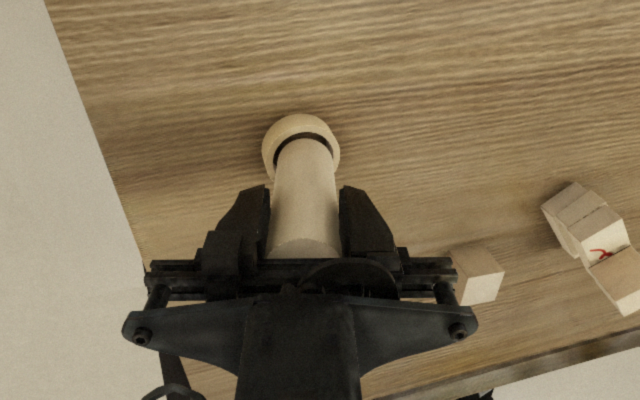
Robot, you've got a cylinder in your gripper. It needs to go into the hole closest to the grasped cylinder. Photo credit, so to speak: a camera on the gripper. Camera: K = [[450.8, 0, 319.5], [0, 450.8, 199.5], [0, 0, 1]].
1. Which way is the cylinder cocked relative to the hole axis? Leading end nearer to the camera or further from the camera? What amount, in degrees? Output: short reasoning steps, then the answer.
Leading end at (305, 164)
50 mm back along its center line: (304, 213)
If it were straight, that would be at (330, 221)
The difference has a component of 15.4 px nearer to the camera
At about 1.77 px/mm, that's 15.4 / 1.77 = 8.7 mm
Its back end leans asin(8.7 / 50) = 10° that way, so its leading end points further from the camera
=> further, 10 degrees
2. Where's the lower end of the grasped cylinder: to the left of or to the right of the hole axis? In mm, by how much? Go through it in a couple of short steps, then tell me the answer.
Leading end at (305, 164), hole at (303, 160)
Gap along the axis ≈ 4.3 mm
Pushed straight in, it lands at (303, 160)
Its miss has a component of 0.2 px to the left
Scale that way ≈ 1.88 px/mm
Offset = 0.2 / 1.88 = 0.1 mm
=> left, 0.1 mm
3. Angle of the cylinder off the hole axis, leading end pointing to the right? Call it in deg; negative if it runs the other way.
10
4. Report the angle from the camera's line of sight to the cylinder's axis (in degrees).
25 degrees
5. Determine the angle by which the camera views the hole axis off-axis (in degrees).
33 degrees
